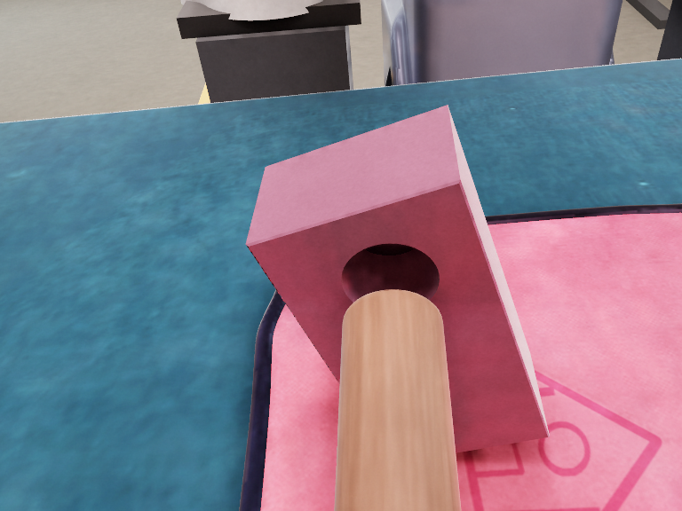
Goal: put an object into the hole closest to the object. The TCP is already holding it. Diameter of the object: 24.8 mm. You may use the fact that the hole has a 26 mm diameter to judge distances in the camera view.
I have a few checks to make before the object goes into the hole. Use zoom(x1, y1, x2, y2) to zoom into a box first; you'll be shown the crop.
zoom(240, 141, 610, 511)
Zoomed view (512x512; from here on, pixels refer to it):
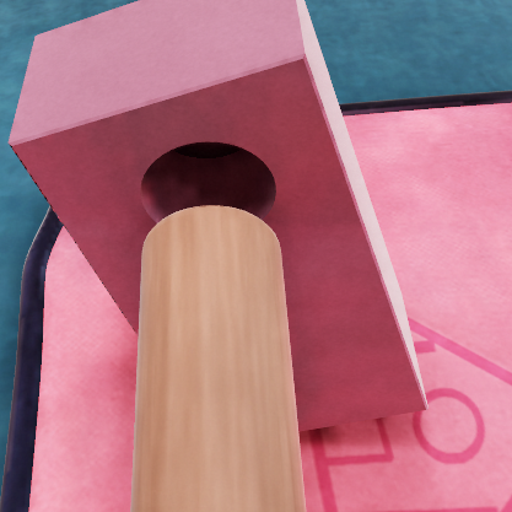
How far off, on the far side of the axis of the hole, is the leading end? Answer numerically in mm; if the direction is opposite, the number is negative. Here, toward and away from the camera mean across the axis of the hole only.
0.5
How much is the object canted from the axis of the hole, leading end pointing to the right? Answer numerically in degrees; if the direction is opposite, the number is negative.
0
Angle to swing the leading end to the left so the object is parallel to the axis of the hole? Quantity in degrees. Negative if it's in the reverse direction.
0
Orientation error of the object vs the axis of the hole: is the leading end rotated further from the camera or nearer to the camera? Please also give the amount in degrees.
Nearer, 5°
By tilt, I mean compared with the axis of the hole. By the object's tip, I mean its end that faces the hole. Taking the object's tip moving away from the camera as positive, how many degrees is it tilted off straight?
-5°
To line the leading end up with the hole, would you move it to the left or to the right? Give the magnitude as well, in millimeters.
Left, 0.4 mm
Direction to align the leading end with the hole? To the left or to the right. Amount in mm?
Left, 0.4 mm
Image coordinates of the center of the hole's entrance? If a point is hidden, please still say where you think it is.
(207, 193)
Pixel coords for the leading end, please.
(210, 242)
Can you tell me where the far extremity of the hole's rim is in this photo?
(208, 239)
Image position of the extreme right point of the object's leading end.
(277, 242)
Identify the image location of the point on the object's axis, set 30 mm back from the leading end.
(214, 394)
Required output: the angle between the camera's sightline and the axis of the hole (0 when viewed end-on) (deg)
44°
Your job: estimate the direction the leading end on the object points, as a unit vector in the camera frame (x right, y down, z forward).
[0.04, -0.72, 0.69]
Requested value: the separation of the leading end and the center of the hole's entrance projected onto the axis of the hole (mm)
12.4 mm
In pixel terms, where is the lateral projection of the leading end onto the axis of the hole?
(208, 240)
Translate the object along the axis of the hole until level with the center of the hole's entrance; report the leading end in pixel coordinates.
(209, 195)
